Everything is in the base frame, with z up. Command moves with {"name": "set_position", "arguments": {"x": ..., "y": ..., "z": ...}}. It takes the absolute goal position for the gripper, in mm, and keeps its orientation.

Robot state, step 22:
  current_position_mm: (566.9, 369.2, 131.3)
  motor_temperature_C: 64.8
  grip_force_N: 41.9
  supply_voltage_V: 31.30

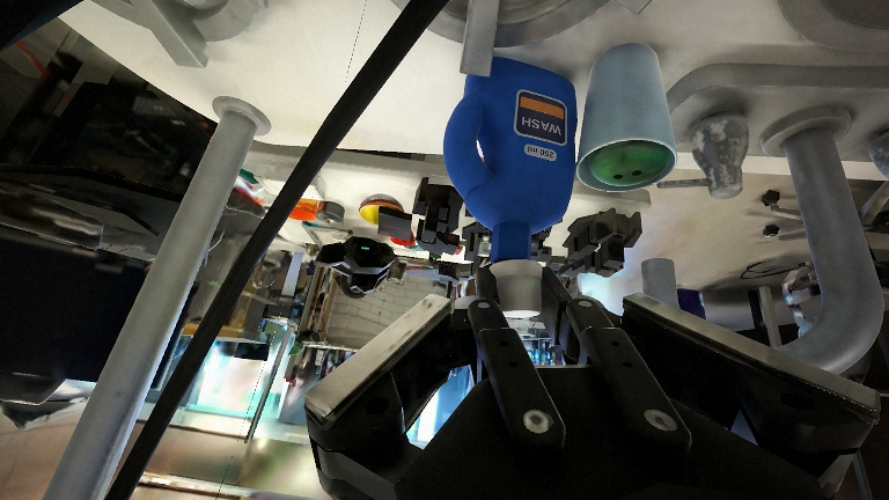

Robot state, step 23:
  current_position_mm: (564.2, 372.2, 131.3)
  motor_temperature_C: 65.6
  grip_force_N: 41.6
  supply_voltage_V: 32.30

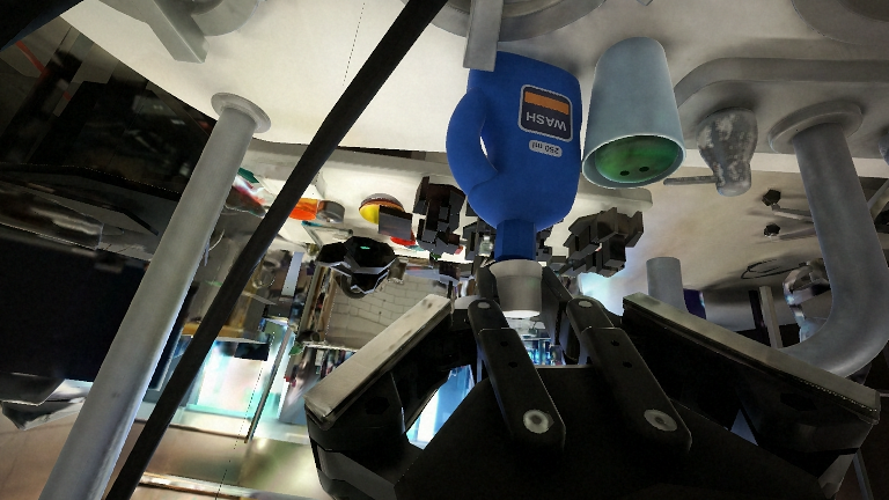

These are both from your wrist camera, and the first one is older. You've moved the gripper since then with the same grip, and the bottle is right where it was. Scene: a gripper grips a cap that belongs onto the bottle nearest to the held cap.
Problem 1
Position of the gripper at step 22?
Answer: (566.9, 369.2, 131.3)
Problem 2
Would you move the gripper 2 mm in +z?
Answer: {"name": "set_position", "arguments": {"x": 564.2, "y": 372.2, "z": 133.3}}
